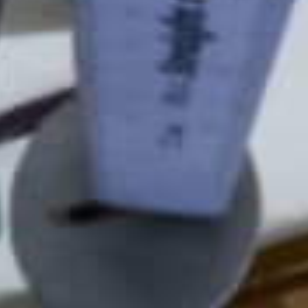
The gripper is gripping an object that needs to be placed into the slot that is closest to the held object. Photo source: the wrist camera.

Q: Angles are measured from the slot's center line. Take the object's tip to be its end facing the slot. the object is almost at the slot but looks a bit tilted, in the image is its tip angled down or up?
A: its tip is angled down.
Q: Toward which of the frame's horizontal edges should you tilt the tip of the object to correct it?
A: Toward the top edge
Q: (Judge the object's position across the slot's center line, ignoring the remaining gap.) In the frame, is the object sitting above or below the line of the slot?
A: Below
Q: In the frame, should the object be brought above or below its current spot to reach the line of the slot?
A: Above
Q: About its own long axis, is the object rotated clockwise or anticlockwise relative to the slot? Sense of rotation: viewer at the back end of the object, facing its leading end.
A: Clockwise
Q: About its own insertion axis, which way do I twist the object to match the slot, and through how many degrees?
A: Counterclockwise, through 19 degrees.
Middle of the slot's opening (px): (136, 200)
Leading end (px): (159, 208)
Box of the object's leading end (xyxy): [97, 197, 221, 216]
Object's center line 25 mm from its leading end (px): (163, 173)
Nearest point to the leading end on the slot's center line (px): (136, 200)
